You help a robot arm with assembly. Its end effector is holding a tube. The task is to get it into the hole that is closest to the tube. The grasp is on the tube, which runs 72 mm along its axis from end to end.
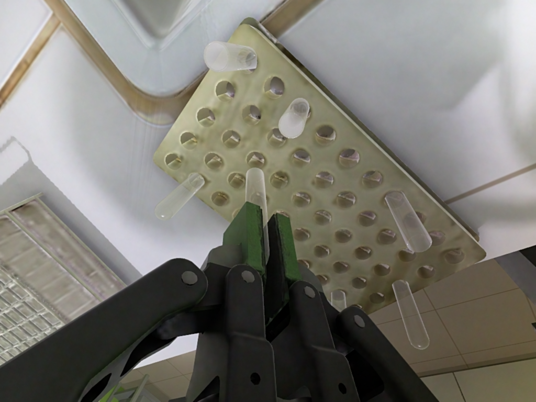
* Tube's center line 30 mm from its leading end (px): (255, 204)
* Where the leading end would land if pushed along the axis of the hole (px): (260, 166)
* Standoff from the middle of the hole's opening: 15.8 mm

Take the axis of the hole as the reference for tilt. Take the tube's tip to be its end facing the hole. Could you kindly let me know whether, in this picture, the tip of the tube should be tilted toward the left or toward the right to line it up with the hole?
The tip should be tilted toward the right.
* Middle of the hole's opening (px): (255, 160)
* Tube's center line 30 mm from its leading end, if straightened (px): (242, 195)
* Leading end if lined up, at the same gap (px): (249, 168)

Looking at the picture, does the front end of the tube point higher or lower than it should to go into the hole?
higher

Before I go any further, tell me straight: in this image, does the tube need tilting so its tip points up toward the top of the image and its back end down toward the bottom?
No

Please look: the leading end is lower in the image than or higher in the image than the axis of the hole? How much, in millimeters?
Lower, 4.1 mm

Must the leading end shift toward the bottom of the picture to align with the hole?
No
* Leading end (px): (254, 175)
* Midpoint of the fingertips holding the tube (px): (256, 226)
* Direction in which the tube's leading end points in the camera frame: [-0.06, -0.60, 0.80]
